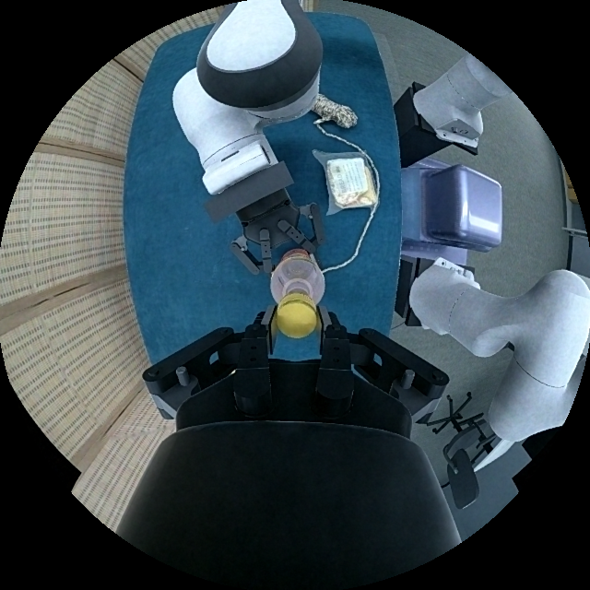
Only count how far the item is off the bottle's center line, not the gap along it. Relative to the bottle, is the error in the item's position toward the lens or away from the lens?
Toward the lens
